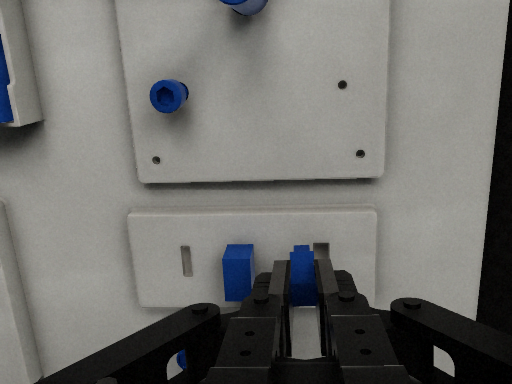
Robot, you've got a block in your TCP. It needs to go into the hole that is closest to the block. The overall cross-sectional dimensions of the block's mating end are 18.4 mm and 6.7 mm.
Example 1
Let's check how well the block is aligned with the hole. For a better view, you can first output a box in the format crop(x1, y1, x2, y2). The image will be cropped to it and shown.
crop(240, 170, 390, 320)
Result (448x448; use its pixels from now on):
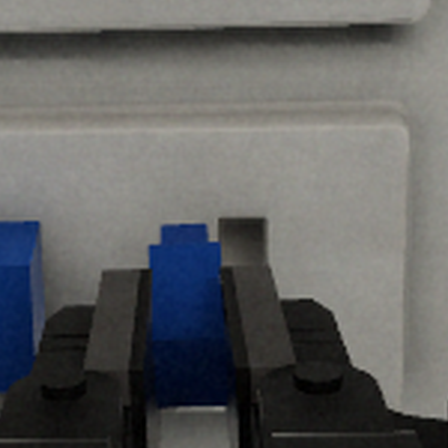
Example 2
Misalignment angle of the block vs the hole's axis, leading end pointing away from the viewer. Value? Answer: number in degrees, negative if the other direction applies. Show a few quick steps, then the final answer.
Leading end at [187, 283]
20 mm back along its center line: [189, 351]
If it were straight, that would be at [188, 352]
The difference has a component of 1.1 px toward the viewer
At about 6.85 px/mm, that's 1.1 / 6.85 = 0.2 mm
Its back end leans asin(0.2 / 20) = 1° that way, so its leading end points away from the viewer
Answer: 1
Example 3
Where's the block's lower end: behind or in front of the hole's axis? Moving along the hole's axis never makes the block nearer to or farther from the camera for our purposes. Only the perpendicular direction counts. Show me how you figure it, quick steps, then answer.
Leading end at [187, 283], hole at [243, 274]
Gap along the axis ≈ 16.1 mm
Pushed straight in, it lands at [186, 236]
Its miss has a component of 41.0 px toward the viewer
Scale that way ≈ 5.85 px/mm
Offset = 41.0 / 5.85 = 7.0 mm
Answer: In front
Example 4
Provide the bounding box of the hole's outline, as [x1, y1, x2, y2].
[217, 217, 269, 330]
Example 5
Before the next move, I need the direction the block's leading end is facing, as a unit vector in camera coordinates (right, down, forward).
[0.08, -0.29, 0.95]
